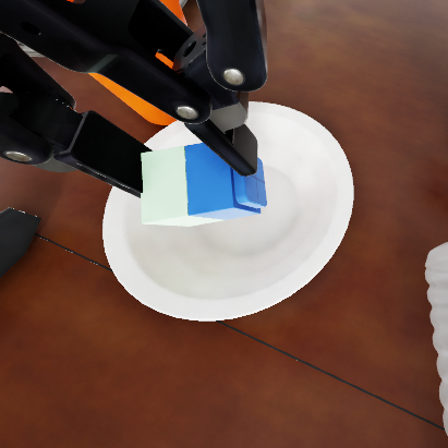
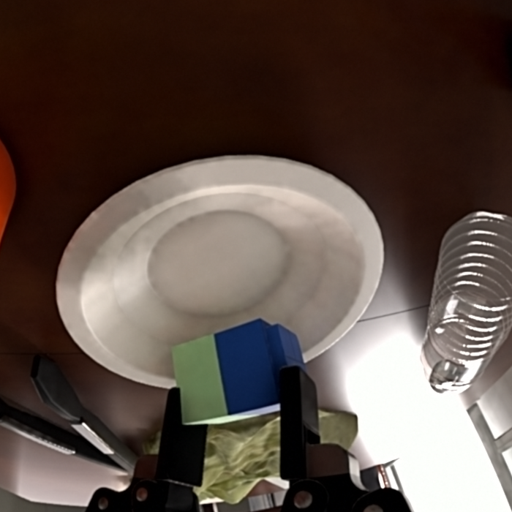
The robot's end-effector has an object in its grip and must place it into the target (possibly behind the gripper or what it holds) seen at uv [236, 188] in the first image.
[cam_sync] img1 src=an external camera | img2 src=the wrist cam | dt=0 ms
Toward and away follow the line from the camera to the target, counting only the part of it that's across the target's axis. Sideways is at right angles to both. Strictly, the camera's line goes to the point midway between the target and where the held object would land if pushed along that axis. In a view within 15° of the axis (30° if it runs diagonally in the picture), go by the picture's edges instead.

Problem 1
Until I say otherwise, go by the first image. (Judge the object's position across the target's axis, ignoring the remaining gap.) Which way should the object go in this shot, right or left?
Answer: It should go right.
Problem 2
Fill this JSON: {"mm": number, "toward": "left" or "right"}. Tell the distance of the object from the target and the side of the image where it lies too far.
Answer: {"mm": 6, "toward": "left"}
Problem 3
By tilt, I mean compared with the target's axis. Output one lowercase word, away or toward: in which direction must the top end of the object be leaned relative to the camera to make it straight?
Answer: away
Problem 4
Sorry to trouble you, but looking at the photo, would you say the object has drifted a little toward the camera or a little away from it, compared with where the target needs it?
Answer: toward
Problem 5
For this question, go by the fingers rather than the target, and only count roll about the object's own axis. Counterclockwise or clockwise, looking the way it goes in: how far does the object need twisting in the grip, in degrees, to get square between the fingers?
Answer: counterclockwise, 2 degrees
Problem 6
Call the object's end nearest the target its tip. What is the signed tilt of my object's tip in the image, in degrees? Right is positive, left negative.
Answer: 15°
